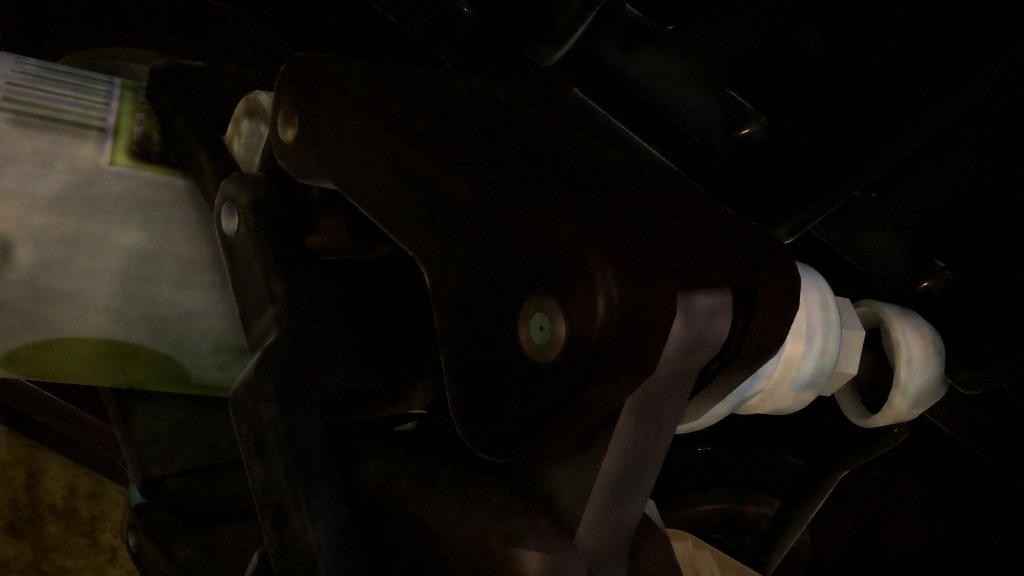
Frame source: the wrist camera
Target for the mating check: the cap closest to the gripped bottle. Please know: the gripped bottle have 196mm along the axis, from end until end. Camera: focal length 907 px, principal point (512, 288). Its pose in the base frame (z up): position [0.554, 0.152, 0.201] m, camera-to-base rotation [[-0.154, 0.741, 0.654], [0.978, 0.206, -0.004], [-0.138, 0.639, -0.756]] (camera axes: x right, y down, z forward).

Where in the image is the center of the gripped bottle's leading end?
(824, 343)
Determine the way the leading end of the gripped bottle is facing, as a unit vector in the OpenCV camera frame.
[0.89, 0.14, 0.43]
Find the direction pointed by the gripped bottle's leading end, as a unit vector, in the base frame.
[0.24, 0.90, -0.36]
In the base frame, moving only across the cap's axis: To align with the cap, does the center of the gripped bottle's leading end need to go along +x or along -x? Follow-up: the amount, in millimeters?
+x, 1.1 mm
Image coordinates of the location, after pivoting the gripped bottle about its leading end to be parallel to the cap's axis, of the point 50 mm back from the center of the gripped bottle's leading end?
(632, 337)
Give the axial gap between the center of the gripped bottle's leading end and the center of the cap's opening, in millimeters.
8.5 mm
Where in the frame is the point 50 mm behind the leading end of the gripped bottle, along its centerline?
(659, 318)
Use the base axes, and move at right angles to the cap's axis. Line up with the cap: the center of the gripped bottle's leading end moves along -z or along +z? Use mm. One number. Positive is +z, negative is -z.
+4.9
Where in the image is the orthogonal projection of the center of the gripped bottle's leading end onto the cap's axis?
(830, 361)
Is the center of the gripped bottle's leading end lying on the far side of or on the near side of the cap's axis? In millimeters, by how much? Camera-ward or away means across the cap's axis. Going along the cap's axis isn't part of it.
far side, 2.7 mm
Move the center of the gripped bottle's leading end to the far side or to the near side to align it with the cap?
near side
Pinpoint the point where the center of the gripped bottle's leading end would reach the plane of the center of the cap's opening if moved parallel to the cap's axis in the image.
(855, 345)
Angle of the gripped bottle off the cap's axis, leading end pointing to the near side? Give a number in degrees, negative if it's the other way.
-15
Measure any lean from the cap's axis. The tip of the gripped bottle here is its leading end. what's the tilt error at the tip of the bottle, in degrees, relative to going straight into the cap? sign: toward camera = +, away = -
-15°
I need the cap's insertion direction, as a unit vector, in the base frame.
[0.00, 0.97, -0.25]
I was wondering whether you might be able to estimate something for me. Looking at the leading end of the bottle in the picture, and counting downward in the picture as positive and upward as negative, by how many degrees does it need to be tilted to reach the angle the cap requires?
-5°
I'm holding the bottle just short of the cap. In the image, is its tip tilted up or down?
Down
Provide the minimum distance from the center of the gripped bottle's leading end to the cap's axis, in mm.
5.2 mm
